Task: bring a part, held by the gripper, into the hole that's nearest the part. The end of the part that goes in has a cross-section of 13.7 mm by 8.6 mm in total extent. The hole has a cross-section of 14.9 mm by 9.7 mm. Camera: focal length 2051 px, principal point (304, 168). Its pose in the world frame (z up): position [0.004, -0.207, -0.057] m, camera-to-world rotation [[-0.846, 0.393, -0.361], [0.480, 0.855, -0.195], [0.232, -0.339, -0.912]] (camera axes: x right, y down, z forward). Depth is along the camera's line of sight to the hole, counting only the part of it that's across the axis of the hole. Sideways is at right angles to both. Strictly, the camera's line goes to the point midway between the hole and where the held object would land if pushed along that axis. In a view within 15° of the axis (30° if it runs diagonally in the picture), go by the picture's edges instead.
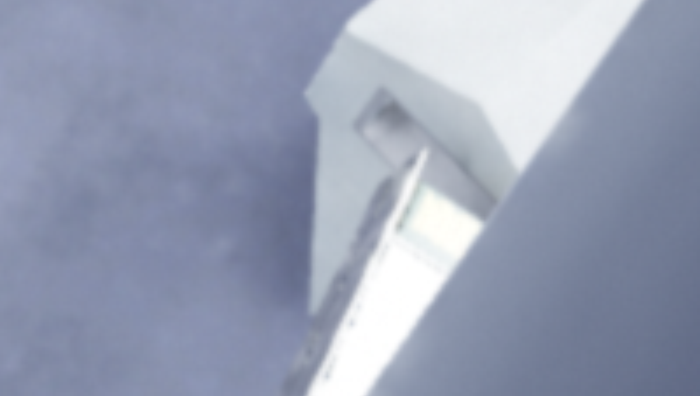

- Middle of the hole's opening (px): (428, 168)
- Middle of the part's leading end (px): (464, 199)
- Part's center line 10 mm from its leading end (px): (426, 285)
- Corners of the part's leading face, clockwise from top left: (381, 175), (425, 139), (550, 223), (502, 256)
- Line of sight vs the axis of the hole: 63.8°
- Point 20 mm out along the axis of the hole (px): (283, 304)
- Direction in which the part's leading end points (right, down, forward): [0.38, -0.75, 0.55]
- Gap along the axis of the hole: 3 mm
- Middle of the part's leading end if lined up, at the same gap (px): (404, 190)
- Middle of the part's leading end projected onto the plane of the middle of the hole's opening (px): (488, 176)
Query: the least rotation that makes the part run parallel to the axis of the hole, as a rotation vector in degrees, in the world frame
[-3, 9, -18]
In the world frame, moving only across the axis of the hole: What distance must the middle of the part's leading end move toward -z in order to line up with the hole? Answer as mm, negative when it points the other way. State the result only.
8
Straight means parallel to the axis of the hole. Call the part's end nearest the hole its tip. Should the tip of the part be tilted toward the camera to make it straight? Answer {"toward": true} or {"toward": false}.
{"toward": true}
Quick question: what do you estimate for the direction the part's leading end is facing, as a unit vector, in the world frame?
[-0.81, -0.56, -0.16]
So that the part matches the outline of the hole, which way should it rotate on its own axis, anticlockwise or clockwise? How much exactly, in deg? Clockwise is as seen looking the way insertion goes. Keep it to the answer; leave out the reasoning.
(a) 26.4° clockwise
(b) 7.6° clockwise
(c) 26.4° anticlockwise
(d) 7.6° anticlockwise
d
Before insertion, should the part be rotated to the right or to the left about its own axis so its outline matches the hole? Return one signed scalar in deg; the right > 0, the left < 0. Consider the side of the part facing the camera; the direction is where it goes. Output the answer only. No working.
-7.6
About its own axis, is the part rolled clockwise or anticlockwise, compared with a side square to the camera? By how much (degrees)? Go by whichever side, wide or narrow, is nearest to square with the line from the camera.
17.0° clockwise
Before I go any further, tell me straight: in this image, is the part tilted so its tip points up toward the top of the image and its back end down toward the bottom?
Yes
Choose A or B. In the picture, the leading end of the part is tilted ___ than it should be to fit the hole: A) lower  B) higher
B
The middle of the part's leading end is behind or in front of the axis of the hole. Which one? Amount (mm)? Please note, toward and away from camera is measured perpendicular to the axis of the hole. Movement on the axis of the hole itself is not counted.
8 mm in front
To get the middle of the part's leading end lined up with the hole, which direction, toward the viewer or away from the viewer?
Away
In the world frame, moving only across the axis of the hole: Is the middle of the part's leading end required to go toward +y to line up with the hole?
No
